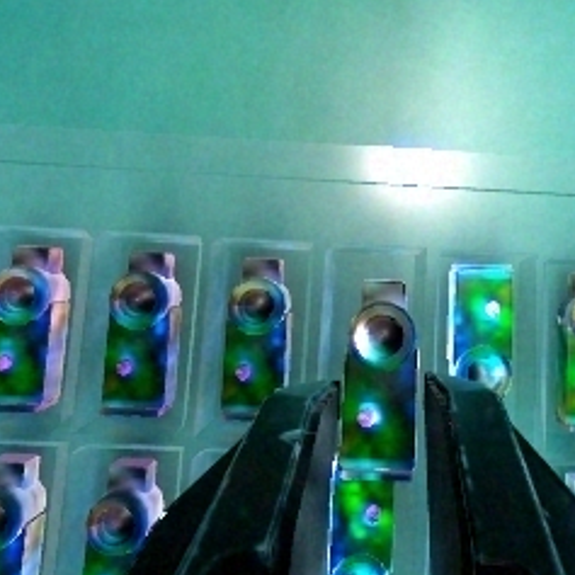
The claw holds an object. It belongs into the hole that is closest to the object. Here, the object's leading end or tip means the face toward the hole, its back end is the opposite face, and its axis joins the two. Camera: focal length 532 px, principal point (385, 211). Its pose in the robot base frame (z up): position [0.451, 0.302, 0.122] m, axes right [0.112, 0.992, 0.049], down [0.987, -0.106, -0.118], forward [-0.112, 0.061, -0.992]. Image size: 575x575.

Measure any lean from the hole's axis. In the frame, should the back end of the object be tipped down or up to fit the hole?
down
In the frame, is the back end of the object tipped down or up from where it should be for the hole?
up
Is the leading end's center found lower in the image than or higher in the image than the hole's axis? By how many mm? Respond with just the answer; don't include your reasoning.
lower, 3.8 mm
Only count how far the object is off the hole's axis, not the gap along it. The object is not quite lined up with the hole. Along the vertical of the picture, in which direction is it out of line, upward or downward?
Downward
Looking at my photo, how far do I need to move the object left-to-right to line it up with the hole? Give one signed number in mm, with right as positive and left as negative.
-1.5 mm
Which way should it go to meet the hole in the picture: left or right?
Left
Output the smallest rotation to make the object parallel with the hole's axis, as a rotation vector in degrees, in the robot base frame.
[-2, 7, 0]
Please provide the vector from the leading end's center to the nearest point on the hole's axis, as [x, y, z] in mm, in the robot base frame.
[-4.0, -1.1, 0.0]
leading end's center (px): (381, 372)
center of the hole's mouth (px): (371, 342)
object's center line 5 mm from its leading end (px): (380, 374)
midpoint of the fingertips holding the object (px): (380, 385)
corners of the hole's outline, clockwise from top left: (325, 241), (427, 247), (418, 447), (312, 443)
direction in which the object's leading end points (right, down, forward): [0.00, 0.23, 0.97]
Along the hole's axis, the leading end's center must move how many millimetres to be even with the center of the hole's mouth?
Can't tell exactly when looking along the axis: roughly 3 to 16 mm. A side view would settle it.
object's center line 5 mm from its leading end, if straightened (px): (382, 377)
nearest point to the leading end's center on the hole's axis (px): (372, 350)
